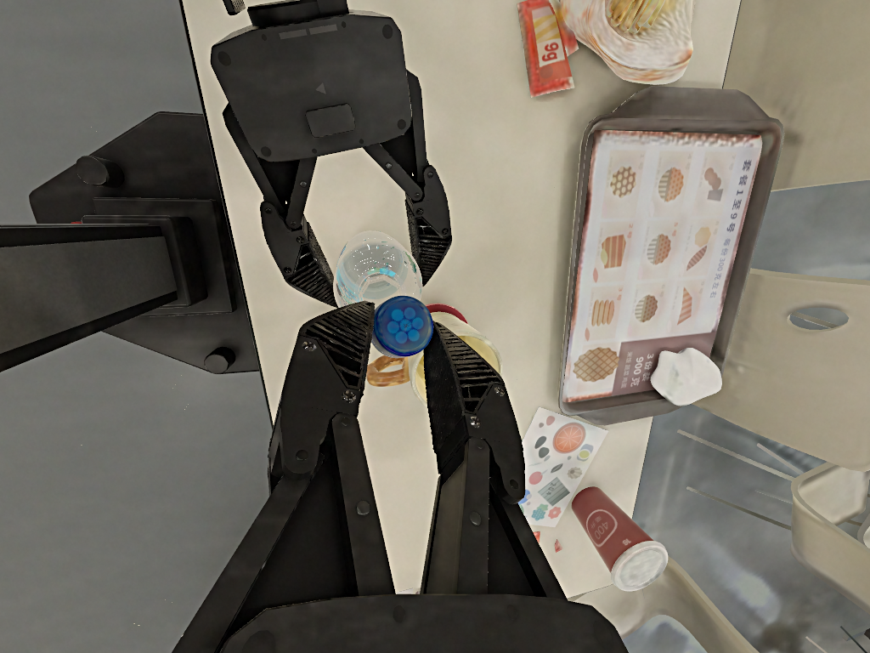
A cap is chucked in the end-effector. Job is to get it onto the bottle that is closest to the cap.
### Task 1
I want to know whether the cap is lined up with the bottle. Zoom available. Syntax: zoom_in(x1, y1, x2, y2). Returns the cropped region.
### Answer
zoom_in(330, 260, 470, 400)
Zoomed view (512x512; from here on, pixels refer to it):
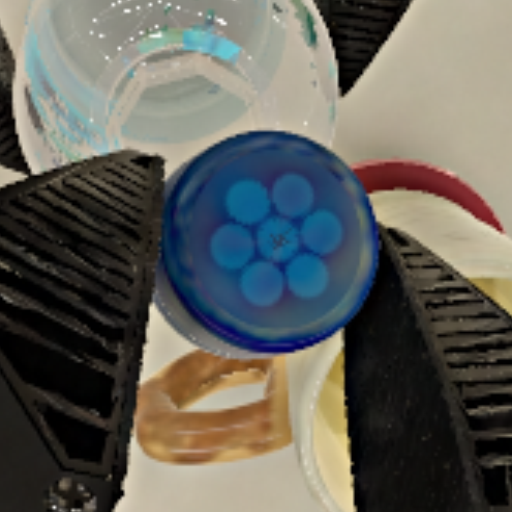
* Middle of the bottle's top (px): (190, 146)
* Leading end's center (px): (246, 251)
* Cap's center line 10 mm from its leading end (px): (264, 244)
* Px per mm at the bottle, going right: 6.4
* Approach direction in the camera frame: [-0.20, -0.30, 0.93]
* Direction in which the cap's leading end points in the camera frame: [-0.36, 0.11, 0.93]
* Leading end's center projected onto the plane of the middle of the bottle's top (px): (234, 214)
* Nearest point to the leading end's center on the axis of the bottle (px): (197, 177)

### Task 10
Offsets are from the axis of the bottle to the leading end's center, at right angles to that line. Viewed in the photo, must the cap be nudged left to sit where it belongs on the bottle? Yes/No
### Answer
Yes

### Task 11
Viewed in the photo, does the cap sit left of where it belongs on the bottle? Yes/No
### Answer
No

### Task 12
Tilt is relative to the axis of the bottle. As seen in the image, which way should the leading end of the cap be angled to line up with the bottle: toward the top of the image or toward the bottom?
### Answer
top

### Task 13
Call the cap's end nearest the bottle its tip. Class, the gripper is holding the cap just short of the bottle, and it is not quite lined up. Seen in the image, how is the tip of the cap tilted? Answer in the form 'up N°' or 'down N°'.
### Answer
down 23°

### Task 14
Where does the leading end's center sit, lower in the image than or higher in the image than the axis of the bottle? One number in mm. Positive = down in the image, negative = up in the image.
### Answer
11.5

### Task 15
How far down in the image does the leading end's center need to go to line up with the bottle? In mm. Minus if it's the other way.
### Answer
-11.5

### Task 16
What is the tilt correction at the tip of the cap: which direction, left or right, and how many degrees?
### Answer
Right, 11°

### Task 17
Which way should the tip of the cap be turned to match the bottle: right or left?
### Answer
Right
